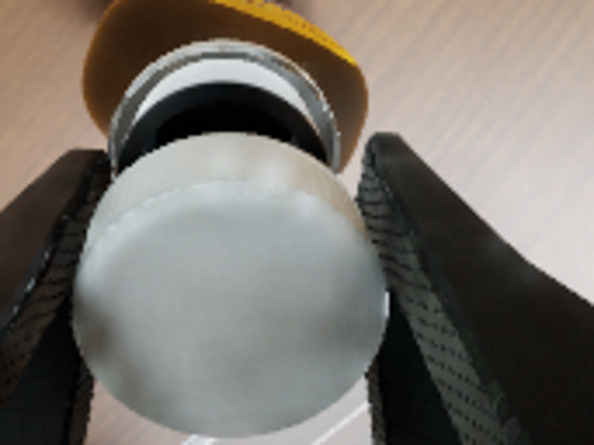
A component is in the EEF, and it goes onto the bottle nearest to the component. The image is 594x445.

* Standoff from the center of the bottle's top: 6.5 mm
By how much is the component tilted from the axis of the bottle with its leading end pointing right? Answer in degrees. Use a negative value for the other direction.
-1
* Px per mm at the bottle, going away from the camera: 8.2
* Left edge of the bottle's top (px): [113, 181]
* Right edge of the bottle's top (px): [332, 184]
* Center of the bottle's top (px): [222, 184]
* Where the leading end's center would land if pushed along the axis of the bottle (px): [227, 241]
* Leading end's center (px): [227, 262]
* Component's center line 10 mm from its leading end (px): [229, 305]
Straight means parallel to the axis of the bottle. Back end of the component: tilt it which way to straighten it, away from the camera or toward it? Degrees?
Toward the camera, 4°
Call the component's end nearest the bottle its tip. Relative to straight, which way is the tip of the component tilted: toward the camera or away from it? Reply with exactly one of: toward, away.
toward
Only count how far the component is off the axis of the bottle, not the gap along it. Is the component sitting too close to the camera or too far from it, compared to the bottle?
Too far
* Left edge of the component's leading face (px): [86, 257]
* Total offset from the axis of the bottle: 7.2 mm
